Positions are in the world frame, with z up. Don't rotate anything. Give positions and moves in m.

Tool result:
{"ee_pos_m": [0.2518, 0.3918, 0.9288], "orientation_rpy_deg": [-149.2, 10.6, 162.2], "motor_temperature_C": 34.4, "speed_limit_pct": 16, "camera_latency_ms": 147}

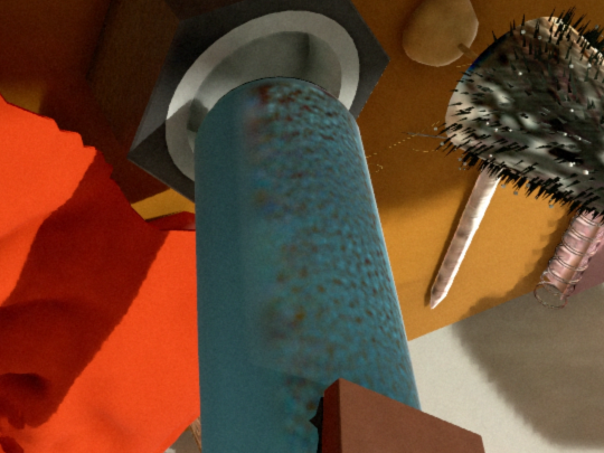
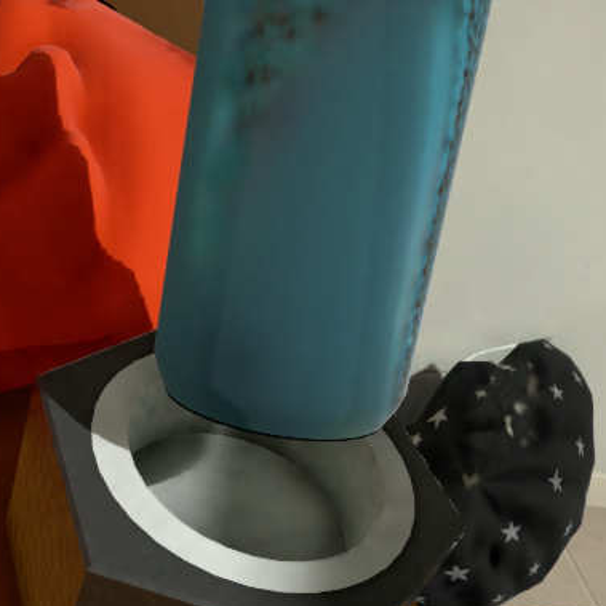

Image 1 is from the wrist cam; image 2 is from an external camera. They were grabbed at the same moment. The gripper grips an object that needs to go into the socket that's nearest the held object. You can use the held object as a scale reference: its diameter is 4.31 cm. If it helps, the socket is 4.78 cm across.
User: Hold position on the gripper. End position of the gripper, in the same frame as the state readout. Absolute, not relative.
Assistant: [0.2518, 0.3918, 0.9288]
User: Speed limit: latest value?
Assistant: 16%
